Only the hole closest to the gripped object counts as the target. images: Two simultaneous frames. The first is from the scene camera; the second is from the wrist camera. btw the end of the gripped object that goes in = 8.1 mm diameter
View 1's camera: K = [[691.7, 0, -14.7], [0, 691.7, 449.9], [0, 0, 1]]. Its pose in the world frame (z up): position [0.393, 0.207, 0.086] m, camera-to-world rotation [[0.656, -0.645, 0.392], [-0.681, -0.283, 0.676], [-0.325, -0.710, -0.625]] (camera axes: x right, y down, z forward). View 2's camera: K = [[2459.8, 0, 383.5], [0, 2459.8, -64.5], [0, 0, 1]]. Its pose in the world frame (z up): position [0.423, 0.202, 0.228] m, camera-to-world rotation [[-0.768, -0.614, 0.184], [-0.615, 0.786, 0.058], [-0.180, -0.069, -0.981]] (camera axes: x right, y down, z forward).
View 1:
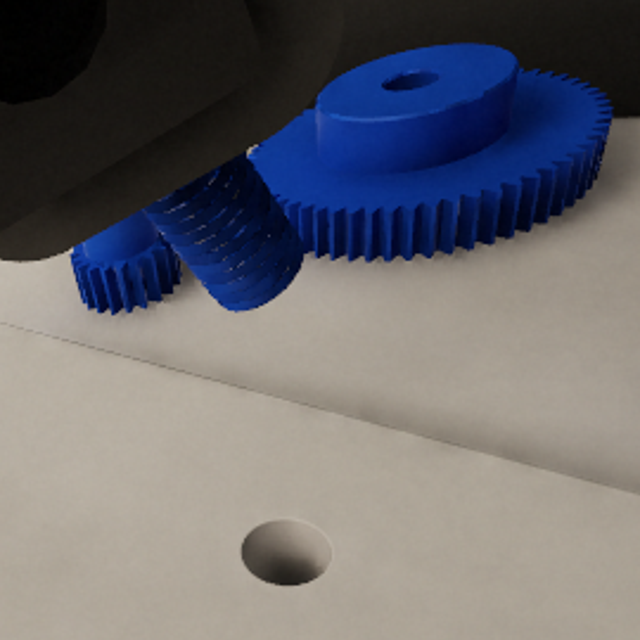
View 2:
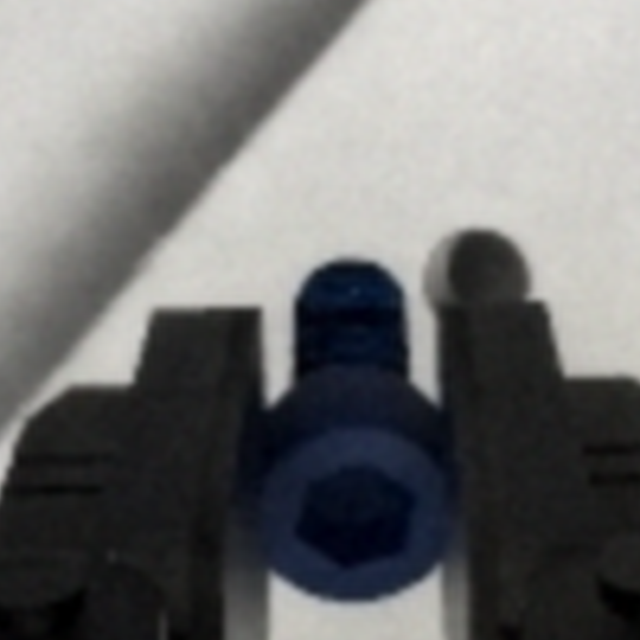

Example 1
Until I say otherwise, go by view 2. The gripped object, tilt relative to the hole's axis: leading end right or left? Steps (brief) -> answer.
Leading end at (349, 306)
20 mm back along its center line: (352, 450)
If it were straight, that would be at (289, 331)
The difference has a component of 57.7 px right
At about 15.3 px/mm, that's 57.7 / 15.3 = 3.8 mm
Its back end leans asin(3.8 / 20) = 11° that way, so its leading end points left
Final answer: Left
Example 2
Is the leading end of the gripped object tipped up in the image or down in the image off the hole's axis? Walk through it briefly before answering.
Leading end at (349, 306)
20 mm back along its center line: (352, 450)
If it were straight, that would be at (289, 331)
The difference has a component of 120.4 px down in the image
At about 15.79 px/mm, that's 120.4 / 15.79 = 7.6 mm
Its back end leans asin(7.6 / 20) = 22° that way, so its leading end points up in the image
Final answer: Up
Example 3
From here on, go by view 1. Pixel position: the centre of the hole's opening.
(285, 550)
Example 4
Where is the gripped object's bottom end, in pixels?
(257, 271)
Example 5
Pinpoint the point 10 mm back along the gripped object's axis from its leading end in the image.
(200, 192)
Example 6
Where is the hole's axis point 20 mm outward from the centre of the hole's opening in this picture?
(273, 416)
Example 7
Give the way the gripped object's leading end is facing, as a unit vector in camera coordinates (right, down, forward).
[0.67, 0.44, 0.59]
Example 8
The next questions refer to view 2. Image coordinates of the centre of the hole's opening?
(475, 281)
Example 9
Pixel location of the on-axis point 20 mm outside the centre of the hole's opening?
(437, 299)
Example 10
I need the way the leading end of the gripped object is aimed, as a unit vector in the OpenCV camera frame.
[-0.02, -0.32, 0.95]
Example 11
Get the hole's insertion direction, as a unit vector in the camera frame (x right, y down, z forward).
[0.18, 0.07, 0.98]
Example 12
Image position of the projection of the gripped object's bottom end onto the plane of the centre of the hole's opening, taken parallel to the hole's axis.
(424, 276)
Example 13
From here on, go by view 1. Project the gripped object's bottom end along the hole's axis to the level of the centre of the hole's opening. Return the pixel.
(279, 520)
